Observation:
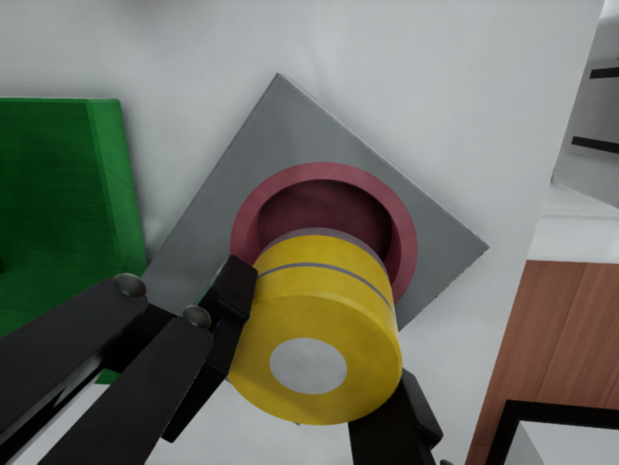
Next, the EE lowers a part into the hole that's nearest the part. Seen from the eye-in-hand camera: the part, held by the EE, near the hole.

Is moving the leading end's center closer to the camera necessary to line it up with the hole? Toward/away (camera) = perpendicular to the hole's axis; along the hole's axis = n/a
yes

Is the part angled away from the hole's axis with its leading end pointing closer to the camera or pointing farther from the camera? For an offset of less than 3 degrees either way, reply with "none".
closer

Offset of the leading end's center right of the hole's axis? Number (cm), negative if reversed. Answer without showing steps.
-0.02

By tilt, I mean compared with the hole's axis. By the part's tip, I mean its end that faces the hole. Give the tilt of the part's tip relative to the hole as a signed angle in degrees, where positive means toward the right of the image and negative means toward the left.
+3°

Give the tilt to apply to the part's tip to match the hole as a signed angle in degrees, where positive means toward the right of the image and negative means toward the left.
-3°
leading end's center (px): (319, 289)
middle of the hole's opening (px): (322, 256)
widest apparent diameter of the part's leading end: 139 px
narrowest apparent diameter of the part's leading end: 113 px
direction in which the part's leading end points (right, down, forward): [0.11, -0.45, 0.88]
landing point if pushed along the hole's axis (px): (319, 284)
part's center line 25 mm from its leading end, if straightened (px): (315, 349)
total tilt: 7 degrees
